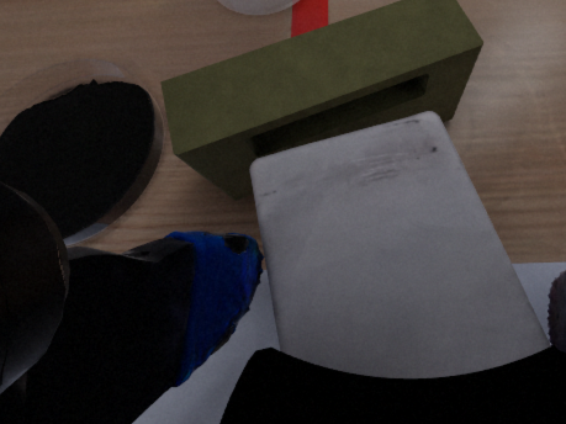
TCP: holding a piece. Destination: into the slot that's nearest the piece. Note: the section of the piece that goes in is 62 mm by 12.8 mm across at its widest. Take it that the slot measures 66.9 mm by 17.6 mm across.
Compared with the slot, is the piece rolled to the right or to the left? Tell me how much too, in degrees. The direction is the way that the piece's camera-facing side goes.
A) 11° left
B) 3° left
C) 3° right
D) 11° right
C
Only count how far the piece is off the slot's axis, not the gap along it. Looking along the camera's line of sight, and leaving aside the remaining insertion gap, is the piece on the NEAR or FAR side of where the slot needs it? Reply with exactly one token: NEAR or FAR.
NEAR
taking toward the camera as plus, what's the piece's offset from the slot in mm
+7 mm
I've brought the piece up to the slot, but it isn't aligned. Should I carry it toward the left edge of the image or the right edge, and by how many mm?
The right edge, 2 mm
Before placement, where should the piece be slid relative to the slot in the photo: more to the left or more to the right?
It should be slid more to the right.
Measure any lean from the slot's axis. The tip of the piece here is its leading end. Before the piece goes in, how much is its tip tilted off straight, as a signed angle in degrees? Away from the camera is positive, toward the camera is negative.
+6°
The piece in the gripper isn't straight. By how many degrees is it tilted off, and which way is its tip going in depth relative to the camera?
6°, tip away from the camera
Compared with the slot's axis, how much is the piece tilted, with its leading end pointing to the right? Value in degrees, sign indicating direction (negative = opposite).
+3
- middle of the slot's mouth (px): (340, 115)
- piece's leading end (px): (345, 140)
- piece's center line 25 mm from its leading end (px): (368, 212)
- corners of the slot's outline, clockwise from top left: (243, 139), (429, 72), (424, 95), (256, 157)
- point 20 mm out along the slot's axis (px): (361, 166)
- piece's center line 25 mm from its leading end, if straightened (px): (374, 213)
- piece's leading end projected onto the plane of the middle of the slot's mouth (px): (333, 109)
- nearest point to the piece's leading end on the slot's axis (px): (352, 145)
